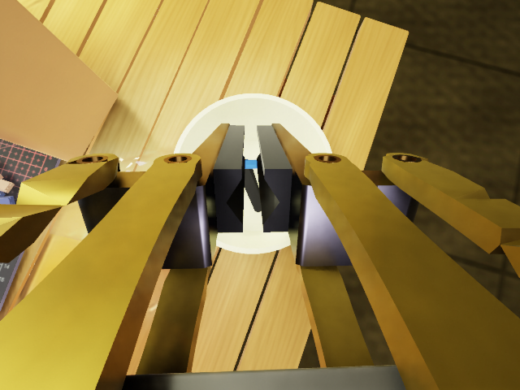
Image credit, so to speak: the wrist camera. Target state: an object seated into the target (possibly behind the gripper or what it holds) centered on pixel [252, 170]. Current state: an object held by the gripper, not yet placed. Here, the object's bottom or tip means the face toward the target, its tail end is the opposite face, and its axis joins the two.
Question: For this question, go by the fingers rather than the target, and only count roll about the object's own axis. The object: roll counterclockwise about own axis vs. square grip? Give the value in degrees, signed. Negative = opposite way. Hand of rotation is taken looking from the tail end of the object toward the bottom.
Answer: 1
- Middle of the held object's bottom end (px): [250, 165]
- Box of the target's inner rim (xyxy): [176, 98, 329, 248]
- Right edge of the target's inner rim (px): [329, 170]
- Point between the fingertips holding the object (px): [250, 145]
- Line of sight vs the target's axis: 13°
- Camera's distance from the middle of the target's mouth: 15.0 cm
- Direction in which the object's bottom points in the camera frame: [-0.04, 0.13, 0.99]
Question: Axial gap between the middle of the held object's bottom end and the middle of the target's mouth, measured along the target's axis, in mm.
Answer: Hard to tell when looking along the axis: roughly 4 to 20 mm. A side view would settle it.
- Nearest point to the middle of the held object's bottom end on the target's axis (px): [252, 165]
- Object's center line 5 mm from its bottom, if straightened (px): [250, 162]
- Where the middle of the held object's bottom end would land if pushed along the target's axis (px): [251, 169]
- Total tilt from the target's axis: 2°
